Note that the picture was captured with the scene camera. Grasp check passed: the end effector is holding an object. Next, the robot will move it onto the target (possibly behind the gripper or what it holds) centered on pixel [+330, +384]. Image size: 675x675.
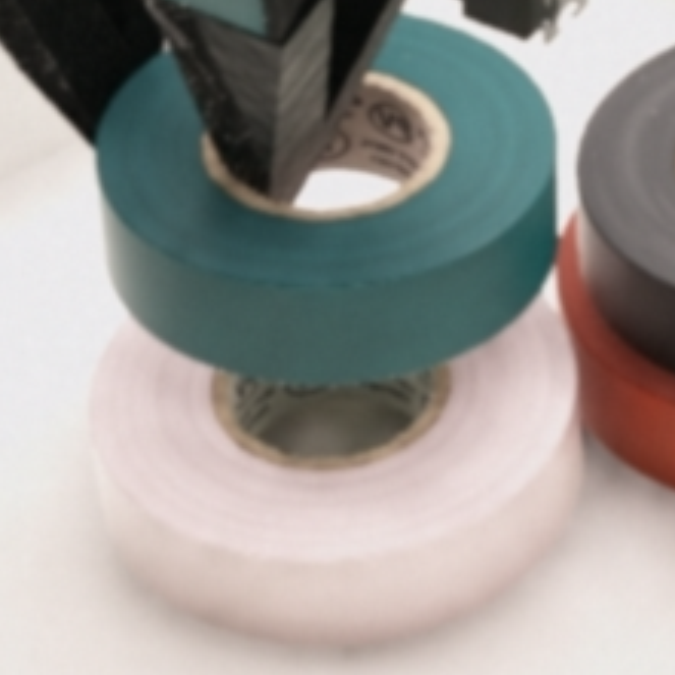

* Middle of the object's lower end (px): [330, 238]
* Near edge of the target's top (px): [349, 558]
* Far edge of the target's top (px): [312, 223]
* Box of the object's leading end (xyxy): [104, 101, 559, 386]
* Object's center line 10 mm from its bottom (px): [327, 187]
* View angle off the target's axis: 47 degrees
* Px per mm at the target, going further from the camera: 4.4
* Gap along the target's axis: 20.4 mm
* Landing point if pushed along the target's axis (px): [340, 336]
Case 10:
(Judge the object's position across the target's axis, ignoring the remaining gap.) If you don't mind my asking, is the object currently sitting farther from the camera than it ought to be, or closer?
farther
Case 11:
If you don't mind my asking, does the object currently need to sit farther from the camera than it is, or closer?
closer
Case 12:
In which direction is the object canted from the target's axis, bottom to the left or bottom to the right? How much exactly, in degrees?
3 degrees left
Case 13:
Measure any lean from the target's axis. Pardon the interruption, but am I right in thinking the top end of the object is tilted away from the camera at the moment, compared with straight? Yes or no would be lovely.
Yes
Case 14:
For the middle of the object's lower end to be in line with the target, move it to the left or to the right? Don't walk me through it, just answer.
Left
